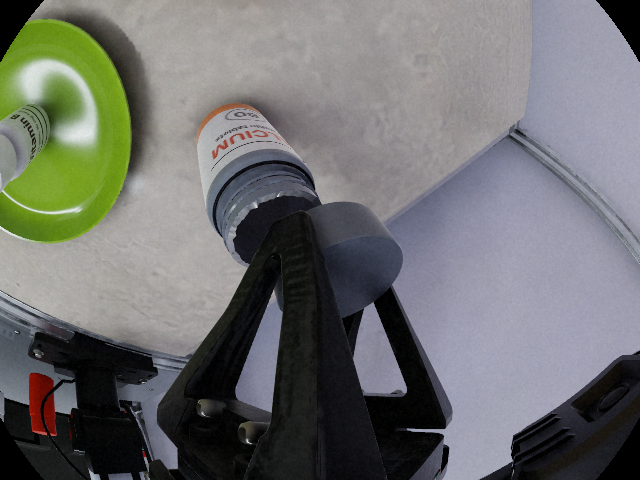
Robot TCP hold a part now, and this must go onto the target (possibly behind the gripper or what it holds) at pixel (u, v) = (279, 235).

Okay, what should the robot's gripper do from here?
Swing the part's back end 5 degrees to the right and 6 degrees further from the camera, pivoting on its leading end. Move the part 13 mm to the left and 12 mm nearer to the camera. Then push it straight on.
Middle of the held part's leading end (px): (327, 252)
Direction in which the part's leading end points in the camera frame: [-0.33, -0.66, 0.68]
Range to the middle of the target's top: 9.8 cm
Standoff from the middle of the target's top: 10 mm
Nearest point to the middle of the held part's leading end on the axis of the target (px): (288, 254)
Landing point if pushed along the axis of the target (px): (316, 235)
